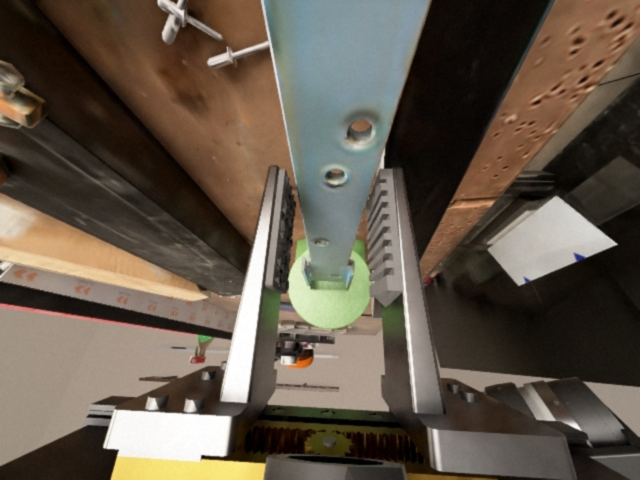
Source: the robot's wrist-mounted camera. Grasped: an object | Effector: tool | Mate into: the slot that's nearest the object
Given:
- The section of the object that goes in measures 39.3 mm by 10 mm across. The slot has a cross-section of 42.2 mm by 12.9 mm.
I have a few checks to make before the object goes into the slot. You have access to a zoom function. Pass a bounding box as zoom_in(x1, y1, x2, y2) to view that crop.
zoom_in(260, 190, 400, 330)
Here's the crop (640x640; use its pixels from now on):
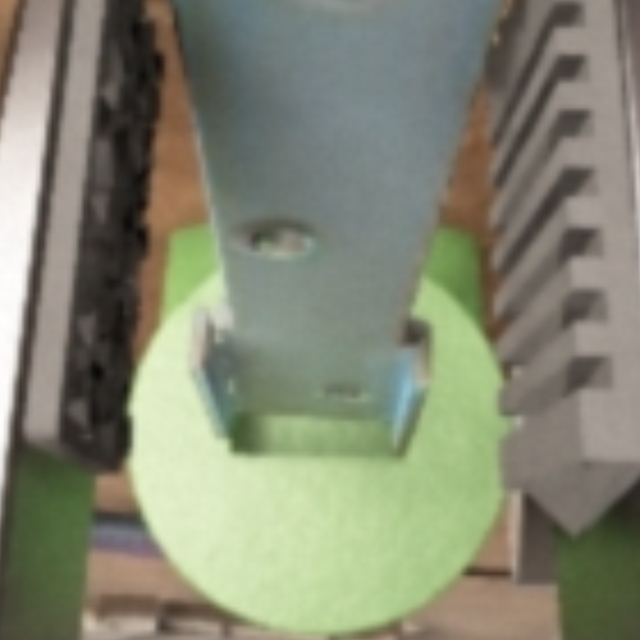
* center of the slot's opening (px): (318, 428)
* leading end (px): (313, 423)
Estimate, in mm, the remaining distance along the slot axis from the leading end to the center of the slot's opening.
Can't tell exactly when looking along the axis: probably 10 to 35 mm. A side view would help.
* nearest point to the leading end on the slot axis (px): (316, 424)
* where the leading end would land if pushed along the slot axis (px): (315, 428)
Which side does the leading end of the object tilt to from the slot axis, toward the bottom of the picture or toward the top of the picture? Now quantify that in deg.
down, 10.7°
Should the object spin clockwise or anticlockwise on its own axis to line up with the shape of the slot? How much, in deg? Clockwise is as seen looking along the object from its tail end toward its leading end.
anticlockwise, 2.9°
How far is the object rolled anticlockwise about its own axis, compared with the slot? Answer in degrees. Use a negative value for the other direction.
-2.9
